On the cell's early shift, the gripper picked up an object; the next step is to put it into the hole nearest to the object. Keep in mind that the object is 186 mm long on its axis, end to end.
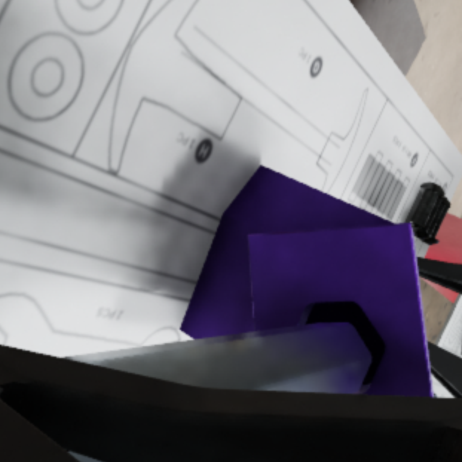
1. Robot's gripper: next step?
Swing the object's tail end 18° right, pivoting on its leading end. Then guide it straight in.
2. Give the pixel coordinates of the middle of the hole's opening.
[335, 347]
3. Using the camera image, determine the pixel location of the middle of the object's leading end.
[337, 356]
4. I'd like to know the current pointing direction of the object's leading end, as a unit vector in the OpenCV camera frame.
[0.61, 0.16, 0.78]
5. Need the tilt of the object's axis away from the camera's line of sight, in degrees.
26°
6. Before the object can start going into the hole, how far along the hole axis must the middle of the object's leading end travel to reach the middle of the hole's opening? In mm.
Hard to tell from nearly end-on: about 0 to 8 mm. A side view would settle it.
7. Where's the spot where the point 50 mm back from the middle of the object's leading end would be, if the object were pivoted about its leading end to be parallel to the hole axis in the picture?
[303, 387]
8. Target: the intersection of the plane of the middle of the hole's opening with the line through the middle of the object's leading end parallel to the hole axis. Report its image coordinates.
[338, 355]
